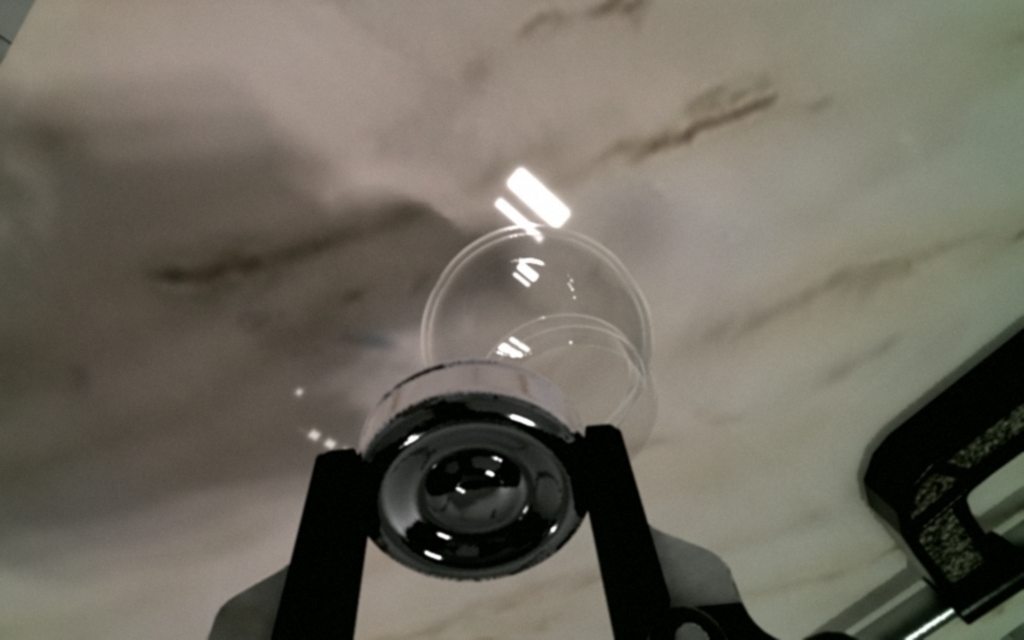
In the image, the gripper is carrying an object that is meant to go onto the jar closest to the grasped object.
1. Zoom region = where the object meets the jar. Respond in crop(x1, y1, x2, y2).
crop(150, 60, 730, 640)
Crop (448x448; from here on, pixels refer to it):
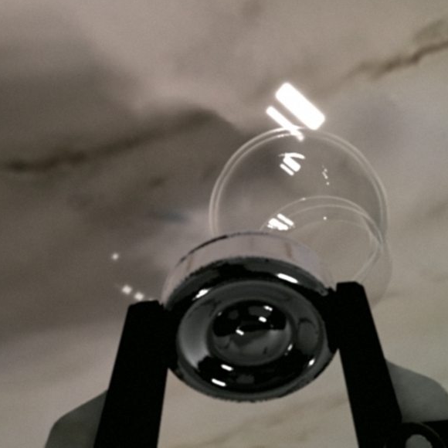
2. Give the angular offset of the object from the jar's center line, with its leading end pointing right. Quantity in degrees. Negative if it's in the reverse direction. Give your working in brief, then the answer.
Leading end at [250, 305]
10 mm back along its center line: [250, 328]
If it were straight, that would be at [253, 328]
The difference has a component of 2.8 px left
At about 3.57 px/mm, that's 2.8 / 3.57 = 0.8 mm
Its back end leans asin(0.8 / 10) = 5° that way, so its leading end points right
Answer: +5
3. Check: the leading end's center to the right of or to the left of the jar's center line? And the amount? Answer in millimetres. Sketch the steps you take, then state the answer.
Leading end at [250, 305], jar at [325, 278]
Gap along the axis ≈ 10.1 mm
Pushed straight on, it lands at [247, 286]
Its miss has a component of 77.1 px left
Scale that way ≈ 3.03 px/mm
Offset = 77.1 / 3.03 = 25.4 mm
Answer: 25.4 mm left
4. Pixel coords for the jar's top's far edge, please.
[338, 331]
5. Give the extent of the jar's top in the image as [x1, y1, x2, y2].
[256, 215, 393, 334]
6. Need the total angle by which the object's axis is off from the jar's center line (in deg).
4
